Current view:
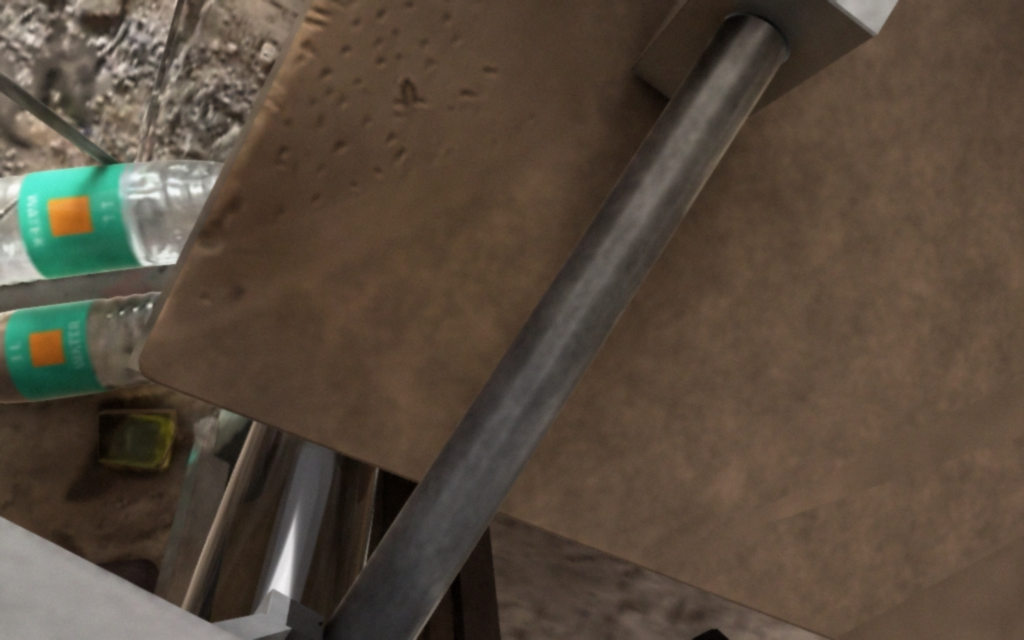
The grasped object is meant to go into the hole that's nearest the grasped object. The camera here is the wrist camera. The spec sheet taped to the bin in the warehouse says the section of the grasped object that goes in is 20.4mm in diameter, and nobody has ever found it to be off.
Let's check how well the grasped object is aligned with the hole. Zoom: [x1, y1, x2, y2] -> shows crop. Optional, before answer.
[540, 0, 850, 310]
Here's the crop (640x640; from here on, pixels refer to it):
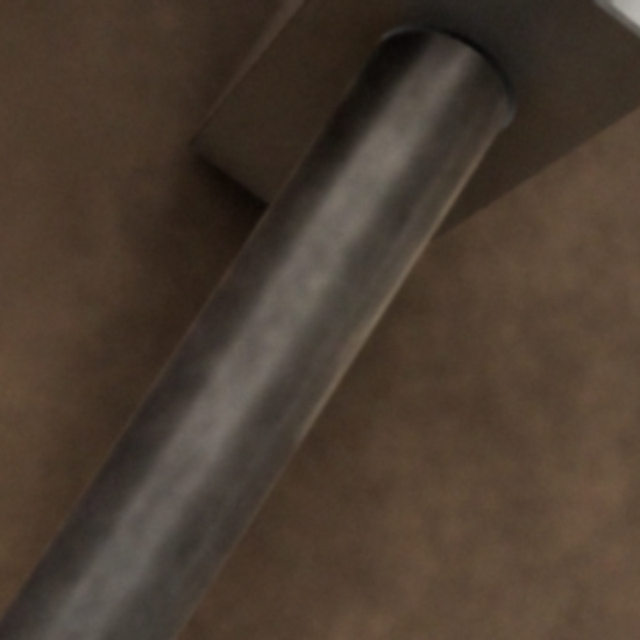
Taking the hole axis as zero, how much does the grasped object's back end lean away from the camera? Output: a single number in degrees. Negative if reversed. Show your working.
If it were straight, the grasped object would be seen about 55° from end-on
It's seen about 54° from end-on
Its back end leans 55 - 54 = 1° closer to the camera, so its leading end points farther from the camera
Answer: -1
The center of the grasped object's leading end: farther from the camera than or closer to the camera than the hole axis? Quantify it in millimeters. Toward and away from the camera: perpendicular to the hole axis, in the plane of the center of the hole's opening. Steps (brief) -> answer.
Leading end at [438, 86], hole at [442, 83]
Gap along the axis ≈ 3.2 mm
Pushed straight in, it lands at [450, 67]
Its miss has a component of 17.7 px closer to the camera
Scale that way ≈ 4.83 px/mm
Offset = 17.7 / 4.83 = 3.7 mm
Answer: 3.7 mm closer
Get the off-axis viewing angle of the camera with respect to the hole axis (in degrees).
55
